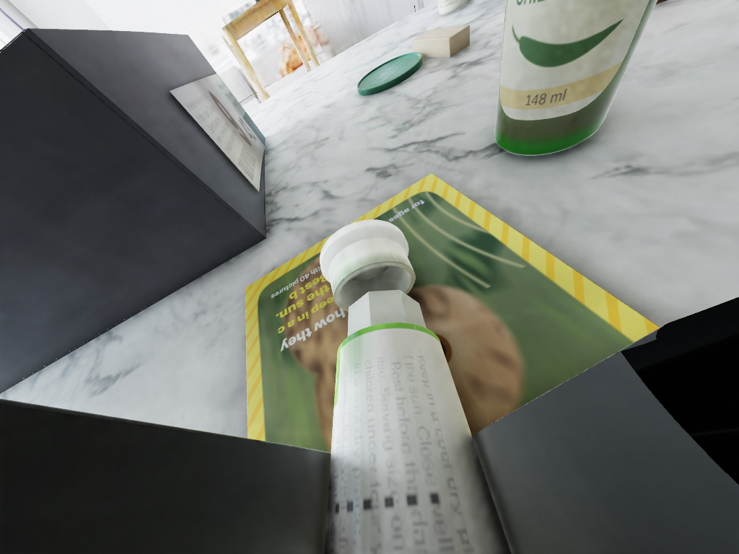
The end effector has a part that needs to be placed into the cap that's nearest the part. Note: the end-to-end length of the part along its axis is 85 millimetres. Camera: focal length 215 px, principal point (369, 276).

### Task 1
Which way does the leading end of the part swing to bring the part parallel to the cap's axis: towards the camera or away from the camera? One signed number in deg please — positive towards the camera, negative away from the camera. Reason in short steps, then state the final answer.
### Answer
If it were straight, the part would be seen about 64° from end-on
It's seen about 51° from end-on
Its back end leans 64 - 51 = 13° towards the camera, so its leading end points away from the camera
Answer: 13
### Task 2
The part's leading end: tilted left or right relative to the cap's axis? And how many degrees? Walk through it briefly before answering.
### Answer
Leading end at (383, 314)
30 mm back along its center line: (397, 419)
If it were straight, that would be at (419, 420)
The difference has a component of 20.0 px left
At about 4.25 px/mm, that's 20.0 / 4.25 = 4.7 mm
Its back end leans asin(4.7 / 30) = 9° that way, so its leading end points right
Answer: right, 9°
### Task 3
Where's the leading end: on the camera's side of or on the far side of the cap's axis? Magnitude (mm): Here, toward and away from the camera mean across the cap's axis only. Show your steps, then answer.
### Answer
Leading end at (383, 314), cap at (375, 290)
Gap along the axis ≈ 8.2 mm
Pushed straight in, it lands at (376, 294)
Its miss has a component of 3.7 px away from the camera
Scale that way ≈ 1.53 px/mm
Offset = 3.7 / 1.53 = 2.4 mm
Answer: far side, 2.4 mm
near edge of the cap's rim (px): (368, 268)
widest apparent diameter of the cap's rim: 74 px
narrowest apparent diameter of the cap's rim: 40 px
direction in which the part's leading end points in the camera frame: [-0.05, -0.66, 0.75]
